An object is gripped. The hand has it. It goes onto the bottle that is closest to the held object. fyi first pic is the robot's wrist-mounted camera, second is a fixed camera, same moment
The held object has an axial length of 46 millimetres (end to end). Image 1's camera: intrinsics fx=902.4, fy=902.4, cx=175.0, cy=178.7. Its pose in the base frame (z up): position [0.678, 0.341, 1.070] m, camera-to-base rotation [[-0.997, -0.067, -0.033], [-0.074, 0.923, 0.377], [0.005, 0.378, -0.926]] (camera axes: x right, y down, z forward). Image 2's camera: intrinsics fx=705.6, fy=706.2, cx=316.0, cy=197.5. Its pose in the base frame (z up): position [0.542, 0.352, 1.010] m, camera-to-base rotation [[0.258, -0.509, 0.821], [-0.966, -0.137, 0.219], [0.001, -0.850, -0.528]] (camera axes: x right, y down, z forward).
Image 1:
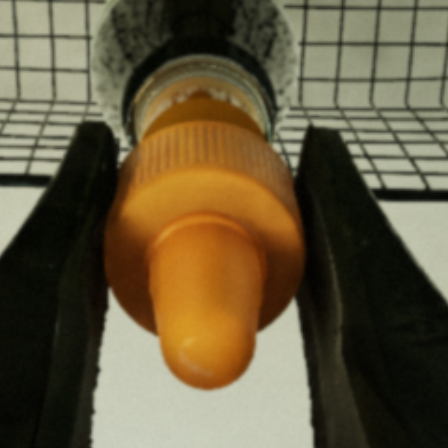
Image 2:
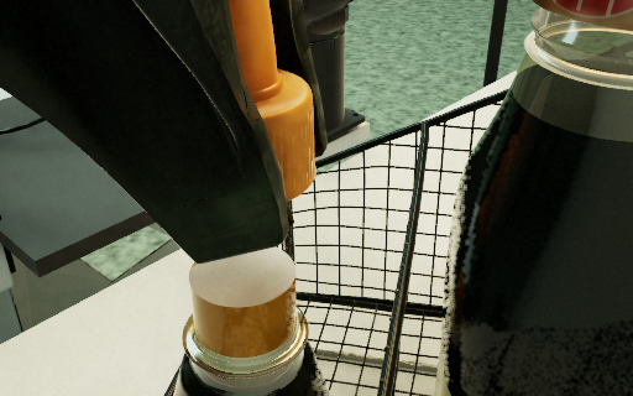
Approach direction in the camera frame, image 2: [0.00, 0.85, 0.53]
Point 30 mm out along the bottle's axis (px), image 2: [235, 161]
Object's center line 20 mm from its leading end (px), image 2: [238, 88]
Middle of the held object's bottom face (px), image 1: [202, 209]
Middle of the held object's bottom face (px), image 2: [243, 173]

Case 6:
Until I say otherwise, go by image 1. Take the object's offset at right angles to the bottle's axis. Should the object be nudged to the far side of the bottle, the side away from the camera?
Yes

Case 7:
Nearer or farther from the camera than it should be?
nearer
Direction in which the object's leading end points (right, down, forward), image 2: [0.00, 0.85, 0.52]

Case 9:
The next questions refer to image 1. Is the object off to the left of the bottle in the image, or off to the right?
It's off to the left.

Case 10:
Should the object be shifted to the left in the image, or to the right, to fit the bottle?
It should be shifted to the right.
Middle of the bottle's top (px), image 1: [203, 160]
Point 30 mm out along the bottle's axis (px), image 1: [209, 226]
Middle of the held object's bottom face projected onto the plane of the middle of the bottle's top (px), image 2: [249, 270]
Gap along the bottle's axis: 26.6 mm
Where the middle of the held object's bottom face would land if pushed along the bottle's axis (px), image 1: [198, 153]
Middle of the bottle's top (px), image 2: [242, 272]

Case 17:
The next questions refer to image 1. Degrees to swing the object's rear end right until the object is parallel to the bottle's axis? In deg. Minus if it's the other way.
1
